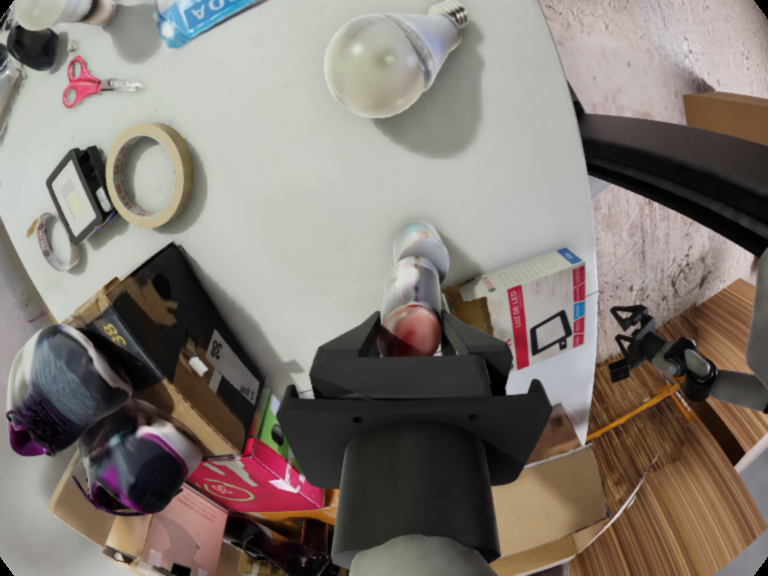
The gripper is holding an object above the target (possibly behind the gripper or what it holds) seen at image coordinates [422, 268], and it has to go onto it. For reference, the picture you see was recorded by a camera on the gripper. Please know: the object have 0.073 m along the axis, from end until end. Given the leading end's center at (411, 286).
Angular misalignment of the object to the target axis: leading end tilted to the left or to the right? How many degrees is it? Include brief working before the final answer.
Leading end at (411, 286)
50 mm back along its center line: (411, 323)
If it were straight, that would be at (419, 325)
The difference has a component of 7.6 px to the left
At about 1.63 px/mm, that's 7.6 / 1.63 = 4.7 mm
Its rear end leans asin(4.7 / 50) = 5° that way, so its leading end points to the right
Answer: 5° right

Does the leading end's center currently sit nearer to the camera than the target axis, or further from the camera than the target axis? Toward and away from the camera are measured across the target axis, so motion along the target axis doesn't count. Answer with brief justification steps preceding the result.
Leading end at (411, 286), target at (422, 268)
Gap along the axis ≈ 3.0 mm
Pushed straight on, it lands at (411, 284)
Its miss has a component of 11.8 px further from the camera
Scale that way ≈ 1.18 px/mm
Offset = 11.8 / 1.18 = 10.0 mm
Answer: Further

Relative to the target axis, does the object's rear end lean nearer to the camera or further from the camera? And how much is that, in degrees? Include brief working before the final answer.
If it were straight, the object would be seen about 29° from end-on
It's seen about 27° from end-on
Its rear end leans 29 - 27 = 2° nearer to the camera, so its leading end points further from the camera
Answer: 2° nearer

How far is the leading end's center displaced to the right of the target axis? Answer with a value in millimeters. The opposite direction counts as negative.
-11.6
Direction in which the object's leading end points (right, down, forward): [0.07, -0.46, 0.88]
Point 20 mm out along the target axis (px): (426, 281)
